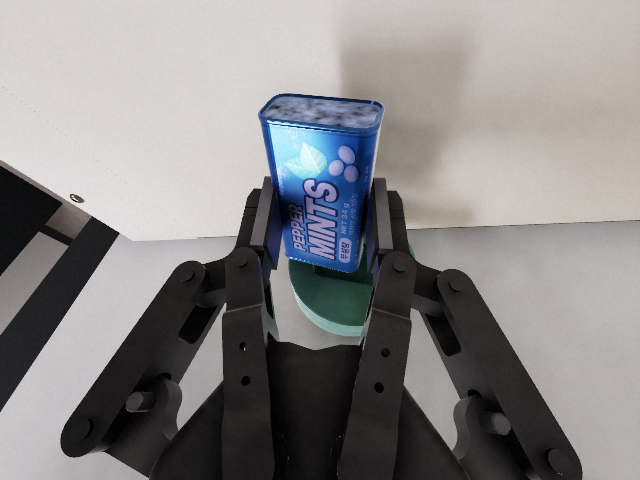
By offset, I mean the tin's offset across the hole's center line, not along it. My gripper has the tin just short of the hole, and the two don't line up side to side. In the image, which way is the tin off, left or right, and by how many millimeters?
Left, 17 mm

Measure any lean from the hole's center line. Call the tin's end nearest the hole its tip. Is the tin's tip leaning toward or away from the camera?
It's leaning toward the camera.

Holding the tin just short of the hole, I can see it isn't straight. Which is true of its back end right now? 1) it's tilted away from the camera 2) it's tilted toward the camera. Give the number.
1

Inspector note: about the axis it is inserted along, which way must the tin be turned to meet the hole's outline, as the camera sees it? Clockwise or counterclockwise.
counterclockwise

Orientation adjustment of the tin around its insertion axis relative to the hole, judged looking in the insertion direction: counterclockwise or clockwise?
counterclockwise

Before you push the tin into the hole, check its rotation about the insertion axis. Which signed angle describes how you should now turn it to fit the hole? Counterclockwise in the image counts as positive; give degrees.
+5°

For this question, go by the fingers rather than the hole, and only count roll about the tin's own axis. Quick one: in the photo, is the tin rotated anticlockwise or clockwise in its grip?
It's rotated clockwise in its grip.
